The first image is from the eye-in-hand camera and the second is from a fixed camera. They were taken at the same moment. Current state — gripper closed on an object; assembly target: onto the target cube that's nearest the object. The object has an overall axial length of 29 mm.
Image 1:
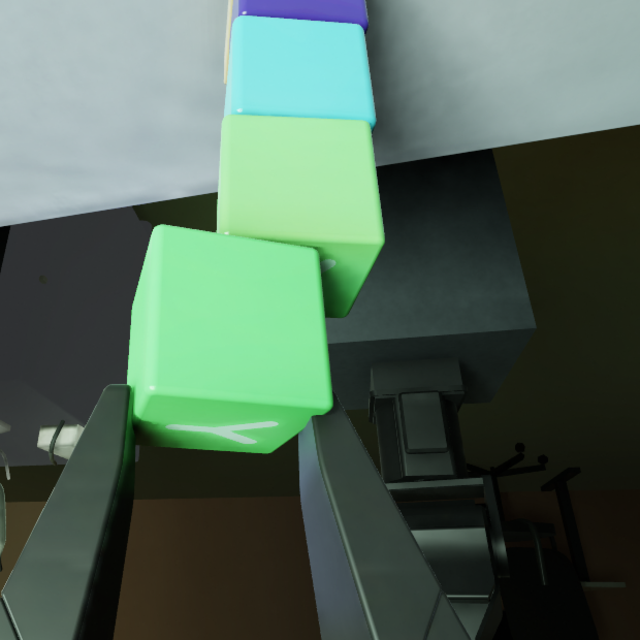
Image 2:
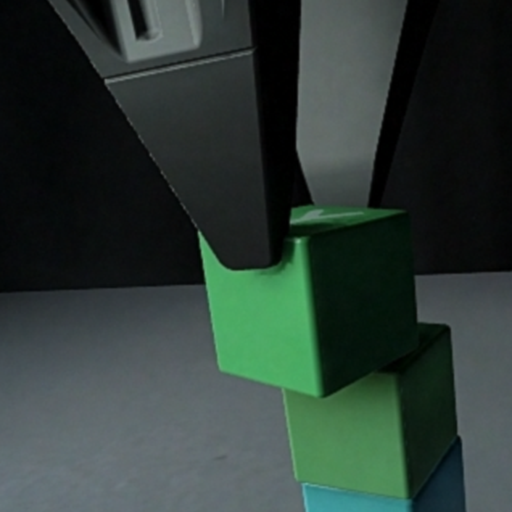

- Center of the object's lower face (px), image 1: (218, 279)
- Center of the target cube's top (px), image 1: (291, 283)
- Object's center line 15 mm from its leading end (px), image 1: (218, 351)
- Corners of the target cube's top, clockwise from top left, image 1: (218, 234), (389, 241), (347, 320), (213, 315)
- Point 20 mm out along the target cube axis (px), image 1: (295, 378)
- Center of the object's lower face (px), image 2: (323, 359)
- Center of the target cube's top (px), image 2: (369, 341)
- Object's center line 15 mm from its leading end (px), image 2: (315, 289)
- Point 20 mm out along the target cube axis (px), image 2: (359, 254)
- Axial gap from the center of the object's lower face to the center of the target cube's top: 1.4 mm
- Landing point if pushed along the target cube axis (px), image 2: (323, 366)
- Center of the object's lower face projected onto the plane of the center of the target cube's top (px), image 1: (218, 272)
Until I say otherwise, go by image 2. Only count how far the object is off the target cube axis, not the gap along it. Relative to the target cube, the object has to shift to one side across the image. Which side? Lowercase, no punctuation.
right
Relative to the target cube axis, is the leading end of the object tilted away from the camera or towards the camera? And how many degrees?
1.2° towards
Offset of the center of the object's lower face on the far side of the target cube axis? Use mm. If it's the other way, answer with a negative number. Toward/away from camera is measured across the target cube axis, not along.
-10.6
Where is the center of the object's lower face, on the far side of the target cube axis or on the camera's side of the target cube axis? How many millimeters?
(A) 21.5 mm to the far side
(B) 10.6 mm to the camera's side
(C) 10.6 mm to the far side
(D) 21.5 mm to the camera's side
B
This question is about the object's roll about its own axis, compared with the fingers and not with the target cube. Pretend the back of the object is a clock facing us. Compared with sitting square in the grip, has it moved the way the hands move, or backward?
It has moved the way the hands move, 13.1°.
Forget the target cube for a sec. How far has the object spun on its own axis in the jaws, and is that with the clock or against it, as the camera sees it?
13.1 degrees with the clock
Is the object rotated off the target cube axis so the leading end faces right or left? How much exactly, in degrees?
0.8° left
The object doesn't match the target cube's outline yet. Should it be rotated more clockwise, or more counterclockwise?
It should be rotated more counterclockwise.
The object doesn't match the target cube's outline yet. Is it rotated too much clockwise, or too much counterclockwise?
It's rotated too much clockwise.
